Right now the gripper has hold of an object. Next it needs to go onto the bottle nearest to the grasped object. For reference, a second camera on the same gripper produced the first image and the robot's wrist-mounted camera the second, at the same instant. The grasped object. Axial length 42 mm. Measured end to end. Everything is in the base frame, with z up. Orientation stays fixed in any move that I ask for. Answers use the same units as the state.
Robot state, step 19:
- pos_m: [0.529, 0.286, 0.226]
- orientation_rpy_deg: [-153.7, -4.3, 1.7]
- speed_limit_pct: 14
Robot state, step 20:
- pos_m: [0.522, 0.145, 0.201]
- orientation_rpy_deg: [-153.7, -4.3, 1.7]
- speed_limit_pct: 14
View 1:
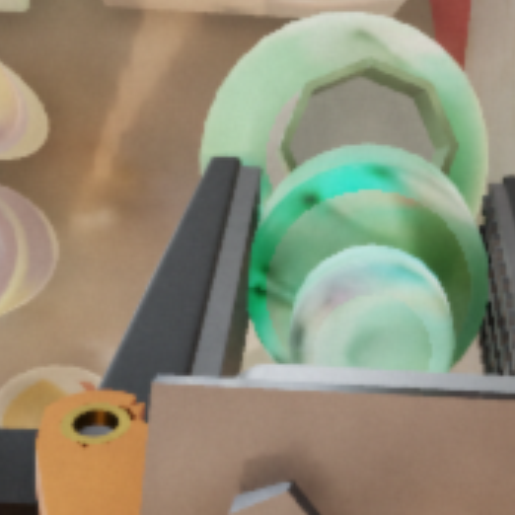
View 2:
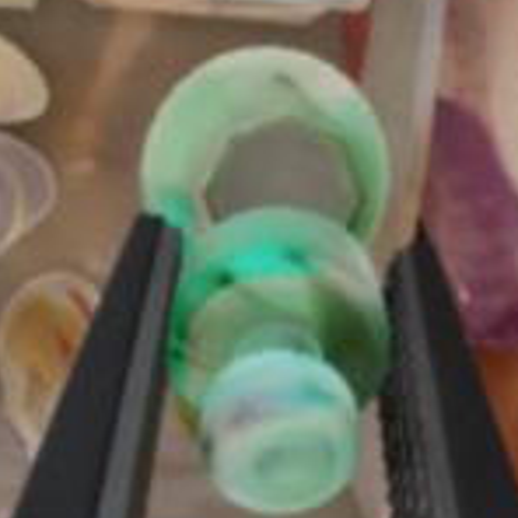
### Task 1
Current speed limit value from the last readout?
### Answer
14%
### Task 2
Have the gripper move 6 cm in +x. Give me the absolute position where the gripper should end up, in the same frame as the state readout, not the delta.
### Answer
[0.582, 0.145, 0.201]
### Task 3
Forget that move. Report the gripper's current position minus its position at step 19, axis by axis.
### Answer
[-0.007, -0.141, -0.025]
